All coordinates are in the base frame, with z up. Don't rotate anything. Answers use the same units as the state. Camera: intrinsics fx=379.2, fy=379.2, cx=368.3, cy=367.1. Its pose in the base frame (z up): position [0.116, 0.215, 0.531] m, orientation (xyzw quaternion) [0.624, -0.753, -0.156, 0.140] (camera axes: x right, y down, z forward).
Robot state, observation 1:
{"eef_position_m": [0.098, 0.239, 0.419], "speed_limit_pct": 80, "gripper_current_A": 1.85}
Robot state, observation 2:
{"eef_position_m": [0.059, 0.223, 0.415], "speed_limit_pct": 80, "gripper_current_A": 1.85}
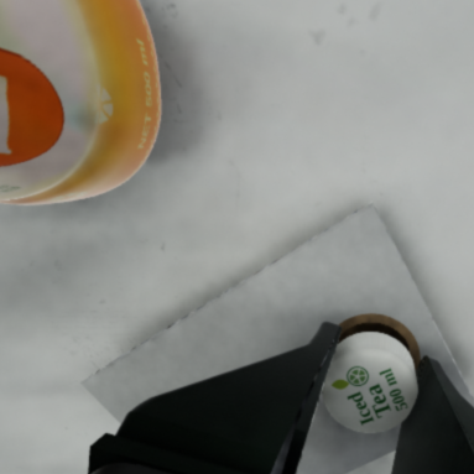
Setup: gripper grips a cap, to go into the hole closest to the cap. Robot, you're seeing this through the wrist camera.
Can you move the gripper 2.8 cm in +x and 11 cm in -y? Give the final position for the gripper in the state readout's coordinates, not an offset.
[0.087, 0.113, 0.415]
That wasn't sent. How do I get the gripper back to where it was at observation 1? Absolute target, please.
[0.098, 0.239, 0.419]
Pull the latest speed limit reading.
80%
